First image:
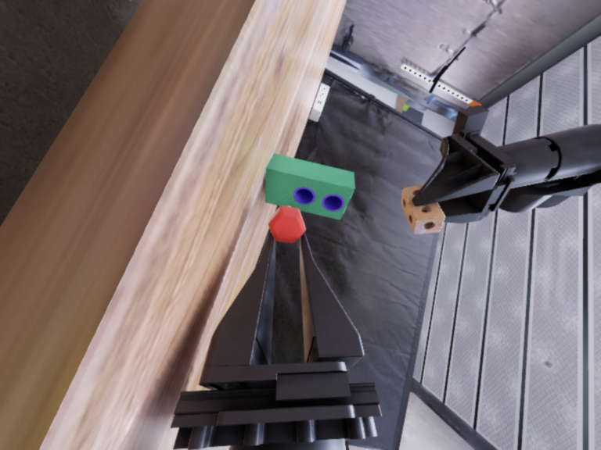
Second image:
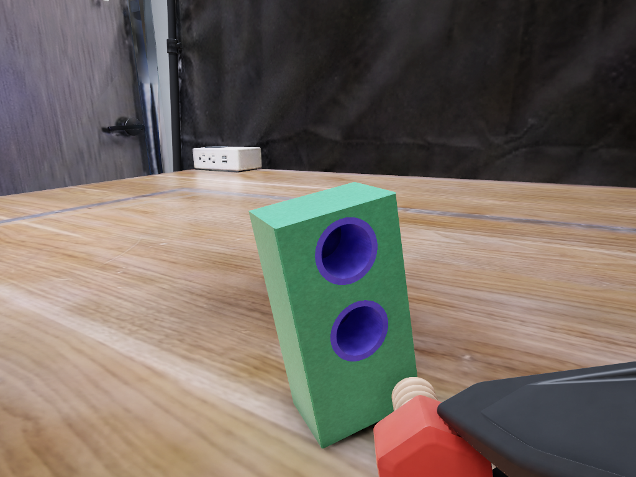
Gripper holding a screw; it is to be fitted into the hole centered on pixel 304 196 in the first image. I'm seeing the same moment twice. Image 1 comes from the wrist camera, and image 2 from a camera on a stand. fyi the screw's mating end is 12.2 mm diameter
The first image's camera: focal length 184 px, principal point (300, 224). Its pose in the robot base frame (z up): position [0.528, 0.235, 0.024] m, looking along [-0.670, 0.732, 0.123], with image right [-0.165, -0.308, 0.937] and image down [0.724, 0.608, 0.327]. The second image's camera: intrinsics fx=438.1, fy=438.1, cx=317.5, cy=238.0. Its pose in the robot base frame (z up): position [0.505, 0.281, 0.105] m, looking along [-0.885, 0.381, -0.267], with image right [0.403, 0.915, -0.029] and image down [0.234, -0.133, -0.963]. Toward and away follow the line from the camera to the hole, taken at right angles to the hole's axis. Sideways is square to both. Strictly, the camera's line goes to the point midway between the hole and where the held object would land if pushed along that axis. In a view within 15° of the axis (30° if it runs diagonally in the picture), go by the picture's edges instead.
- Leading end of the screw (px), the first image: (286, 212)
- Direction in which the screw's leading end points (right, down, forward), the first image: [-0.08, -0.39, 0.92]
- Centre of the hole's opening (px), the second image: (360, 331)
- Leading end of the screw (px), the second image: (413, 395)
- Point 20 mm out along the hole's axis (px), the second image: (395, 361)
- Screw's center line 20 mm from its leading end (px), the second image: (425, 440)
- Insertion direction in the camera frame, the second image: [-0.40, -0.23, 0.89]
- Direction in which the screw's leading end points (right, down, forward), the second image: [0.07, -0.18, 0.98]
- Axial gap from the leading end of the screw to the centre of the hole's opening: 22.2 mm
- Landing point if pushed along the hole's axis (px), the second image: (372, 357)
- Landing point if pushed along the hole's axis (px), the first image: (291, 196)

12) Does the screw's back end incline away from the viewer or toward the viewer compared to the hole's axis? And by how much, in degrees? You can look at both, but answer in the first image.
27 degrees toward

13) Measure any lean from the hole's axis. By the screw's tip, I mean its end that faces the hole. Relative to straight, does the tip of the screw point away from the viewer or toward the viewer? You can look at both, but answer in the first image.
away

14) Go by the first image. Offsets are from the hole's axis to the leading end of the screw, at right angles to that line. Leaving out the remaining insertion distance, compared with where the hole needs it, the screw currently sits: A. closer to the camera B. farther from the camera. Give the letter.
B

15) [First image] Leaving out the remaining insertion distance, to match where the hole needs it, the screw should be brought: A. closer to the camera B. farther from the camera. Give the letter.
A

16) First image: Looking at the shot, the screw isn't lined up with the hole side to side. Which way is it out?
Left

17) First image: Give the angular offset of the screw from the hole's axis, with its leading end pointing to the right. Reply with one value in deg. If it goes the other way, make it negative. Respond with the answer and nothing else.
-7

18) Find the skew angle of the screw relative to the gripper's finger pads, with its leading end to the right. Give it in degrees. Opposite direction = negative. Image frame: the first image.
-2

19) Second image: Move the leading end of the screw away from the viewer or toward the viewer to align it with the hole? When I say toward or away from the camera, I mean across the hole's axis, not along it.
Toward

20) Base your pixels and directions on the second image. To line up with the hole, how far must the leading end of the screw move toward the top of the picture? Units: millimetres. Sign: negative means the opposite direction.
3.7

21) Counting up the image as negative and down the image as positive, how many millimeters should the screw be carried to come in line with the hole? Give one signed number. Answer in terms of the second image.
-3.7 mm

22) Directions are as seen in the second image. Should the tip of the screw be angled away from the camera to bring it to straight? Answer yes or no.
no

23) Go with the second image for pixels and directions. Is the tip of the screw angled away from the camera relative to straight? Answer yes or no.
yes
